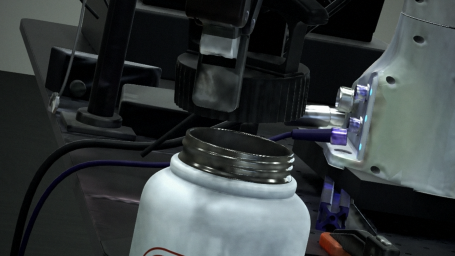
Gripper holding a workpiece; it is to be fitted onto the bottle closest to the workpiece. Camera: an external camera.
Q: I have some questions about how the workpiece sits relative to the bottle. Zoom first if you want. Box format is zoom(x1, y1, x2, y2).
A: zoom(110, 20, 330, 240)
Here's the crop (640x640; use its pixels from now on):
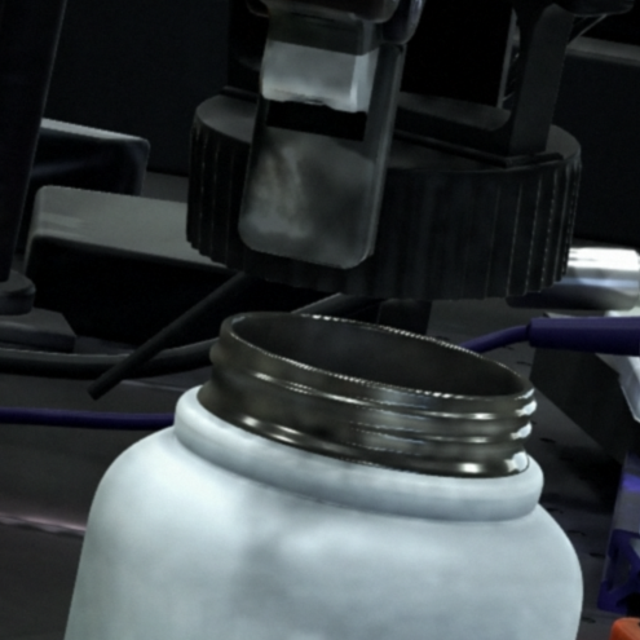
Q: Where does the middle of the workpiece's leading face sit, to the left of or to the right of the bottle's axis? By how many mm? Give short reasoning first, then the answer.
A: Leading end at [376, 253], bottle at [379, 353]
Gap along the axis ≈ 17.8 mm
Pushed straight on, it lands at [355, 349]
Its miss has a component of 23.4 px left
Scale that way ≈ 5.58 px/mm
Offset = 23.4 / 5.58 = 4.2 mm
Answer: Left, 4.2 mm
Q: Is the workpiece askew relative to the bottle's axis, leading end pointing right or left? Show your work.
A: Leading end at [376, 253]
10 mm back along its center line: [381, 199]
If it were straight, that would be at [388, 199]
The difference has a component of 6.1 px left
At about 5.63 px/mm, that's 6.1 / 5.63 = 1.1 mm
Its back end leans asin(1.1 / 10) = 6° that way, so its leading end points right
Answer: Right
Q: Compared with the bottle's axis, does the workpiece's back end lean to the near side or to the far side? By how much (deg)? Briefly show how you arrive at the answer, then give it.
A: Leading end at [376, 253]
10 mm back along its center line: [381, 199]
If it were straight, that would be at [388, 199]
The difference has a component of 0.6 px to the near side
At about 0.82 px/mm, that's 0.6 / 0.82 = 0.7 mm
Its back end leans asin(0.7 / 10) = 4° that way, so its leading end points to the far side
Answer: Near side, 4 deg
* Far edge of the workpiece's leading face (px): [384, 212]
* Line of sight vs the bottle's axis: 79 deg
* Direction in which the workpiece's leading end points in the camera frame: [-0.09, 0.97, 0.24]
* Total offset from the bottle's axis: 4.5 mm
